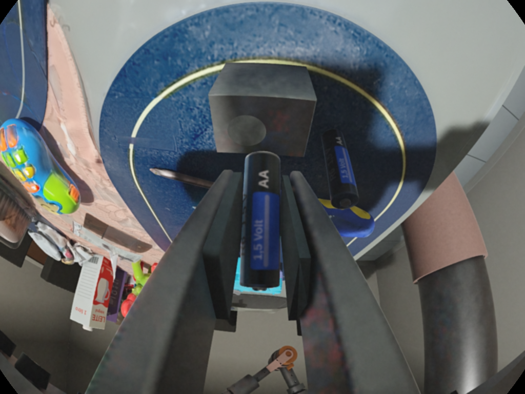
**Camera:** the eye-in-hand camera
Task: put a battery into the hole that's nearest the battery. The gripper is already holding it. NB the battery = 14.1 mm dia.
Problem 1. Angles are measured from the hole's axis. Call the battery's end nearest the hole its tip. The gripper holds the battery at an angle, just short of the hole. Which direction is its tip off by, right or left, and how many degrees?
Left, 4 degrees
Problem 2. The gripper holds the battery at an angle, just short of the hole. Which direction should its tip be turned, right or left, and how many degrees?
Right, 4 degrees
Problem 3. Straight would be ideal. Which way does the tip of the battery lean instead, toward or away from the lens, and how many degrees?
Toward the lens, 17°
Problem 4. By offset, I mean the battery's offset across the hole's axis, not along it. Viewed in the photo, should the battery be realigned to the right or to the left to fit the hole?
Left
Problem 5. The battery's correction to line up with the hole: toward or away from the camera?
Toward
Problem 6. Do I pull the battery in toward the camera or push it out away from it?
Pull it in toward the camera, 7 mm.
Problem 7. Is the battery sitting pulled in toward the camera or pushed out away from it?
Pushed out away from the camera, 7 mm.
